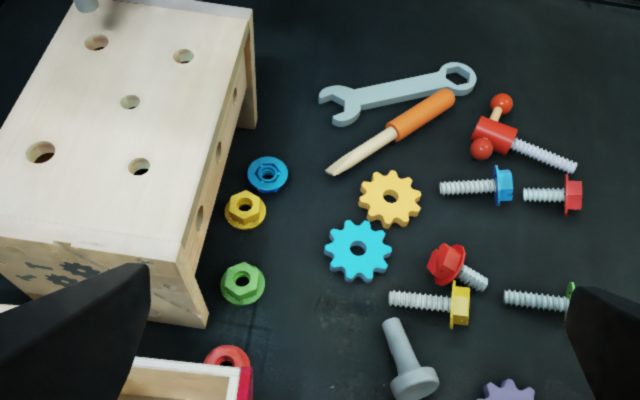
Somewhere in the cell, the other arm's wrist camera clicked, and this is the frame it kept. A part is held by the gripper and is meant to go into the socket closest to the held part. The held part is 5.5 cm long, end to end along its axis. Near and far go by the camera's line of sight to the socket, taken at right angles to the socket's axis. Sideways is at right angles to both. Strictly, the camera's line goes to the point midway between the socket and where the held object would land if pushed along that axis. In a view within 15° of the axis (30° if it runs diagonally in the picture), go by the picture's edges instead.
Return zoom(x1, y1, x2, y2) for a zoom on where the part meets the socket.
zoom(50, 0, 150, 100)
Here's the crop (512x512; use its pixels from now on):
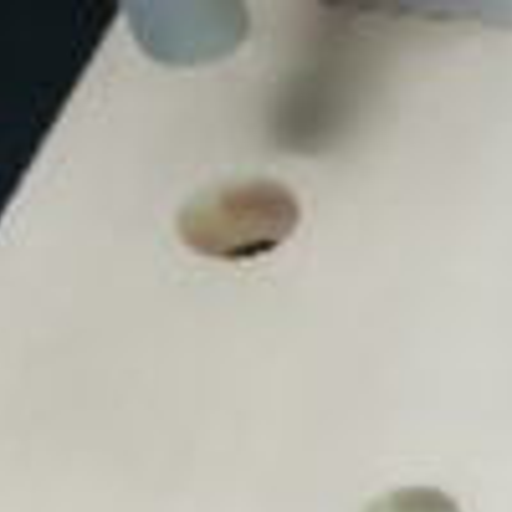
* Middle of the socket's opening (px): (238, 216)
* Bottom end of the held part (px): (195, 31)
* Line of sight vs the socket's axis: 49.7°
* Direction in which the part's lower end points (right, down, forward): [0.00, 0.55, 0.83]
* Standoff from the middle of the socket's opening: 27.2 mm
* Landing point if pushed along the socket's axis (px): (257, 199)
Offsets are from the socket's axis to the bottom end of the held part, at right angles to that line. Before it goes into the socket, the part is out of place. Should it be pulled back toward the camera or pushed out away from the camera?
Pulled back
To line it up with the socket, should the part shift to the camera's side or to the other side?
the camera's side
